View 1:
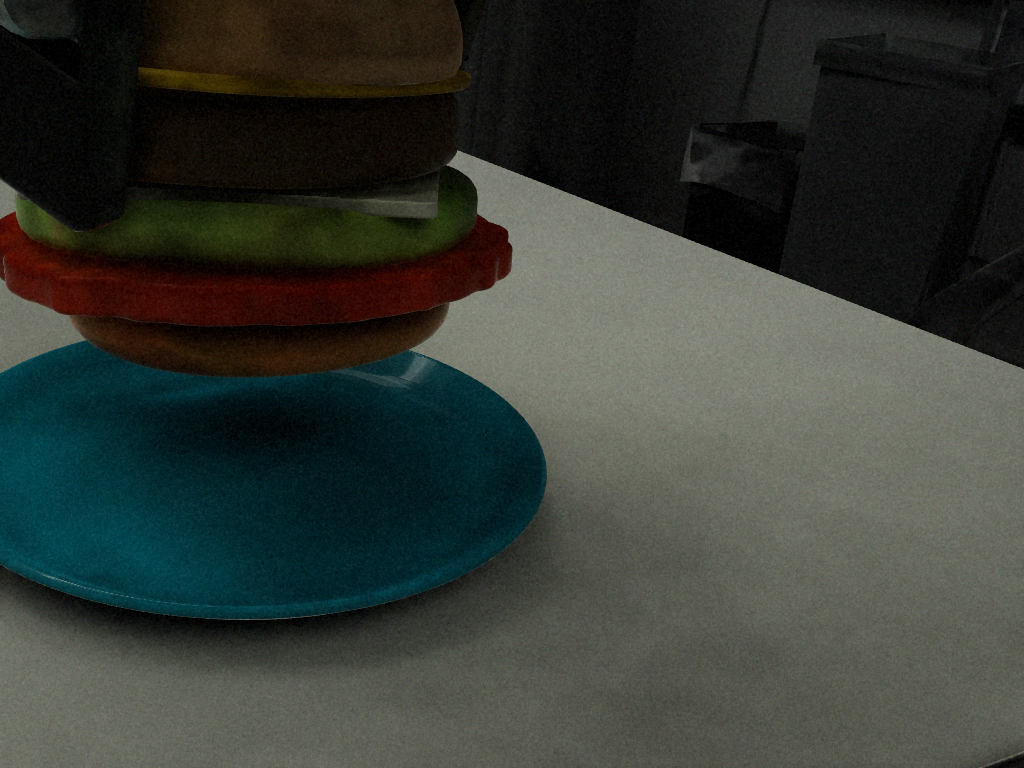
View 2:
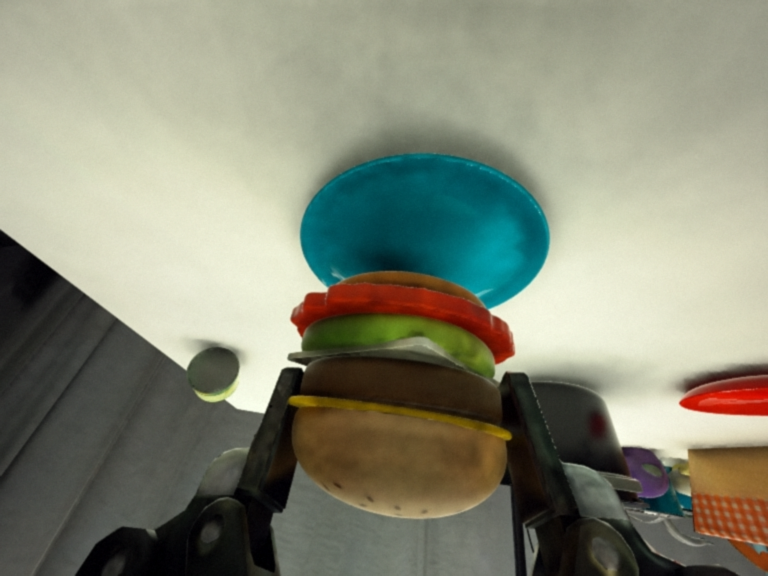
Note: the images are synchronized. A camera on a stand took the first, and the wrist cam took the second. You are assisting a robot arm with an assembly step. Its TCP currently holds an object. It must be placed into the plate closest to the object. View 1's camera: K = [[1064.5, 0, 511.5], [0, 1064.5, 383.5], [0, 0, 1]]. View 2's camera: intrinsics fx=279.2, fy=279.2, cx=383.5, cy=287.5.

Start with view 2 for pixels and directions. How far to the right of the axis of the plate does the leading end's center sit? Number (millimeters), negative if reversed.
-5

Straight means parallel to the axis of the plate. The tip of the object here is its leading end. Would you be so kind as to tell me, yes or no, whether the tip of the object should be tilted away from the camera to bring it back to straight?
Yes

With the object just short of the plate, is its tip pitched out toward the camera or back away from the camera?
Out toward the camera

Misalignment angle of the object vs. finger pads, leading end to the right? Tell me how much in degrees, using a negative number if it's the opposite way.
5

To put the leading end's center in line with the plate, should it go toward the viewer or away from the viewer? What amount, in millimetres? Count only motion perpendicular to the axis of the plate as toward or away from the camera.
4 mm toward

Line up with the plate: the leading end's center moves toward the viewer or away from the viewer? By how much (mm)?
4 mm toward
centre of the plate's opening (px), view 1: (256, 436)
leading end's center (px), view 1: (263, 319)
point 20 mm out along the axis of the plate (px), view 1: (262, 329)
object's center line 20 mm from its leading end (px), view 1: (260, 203)
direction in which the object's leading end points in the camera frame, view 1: [-0.06, 0.93, 0.35]
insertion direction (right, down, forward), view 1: [-0.14, 0.91, 0.40]
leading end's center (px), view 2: (403, 307)
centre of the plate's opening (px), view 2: (418, 265)
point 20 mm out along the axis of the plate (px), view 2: (415, 305)
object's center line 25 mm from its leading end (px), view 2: (397, 369)
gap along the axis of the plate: 19 mm
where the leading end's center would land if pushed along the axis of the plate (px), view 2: (407, 270)
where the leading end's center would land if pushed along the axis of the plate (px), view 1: (258, 420)

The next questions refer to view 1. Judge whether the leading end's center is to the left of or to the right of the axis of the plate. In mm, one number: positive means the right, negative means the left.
0
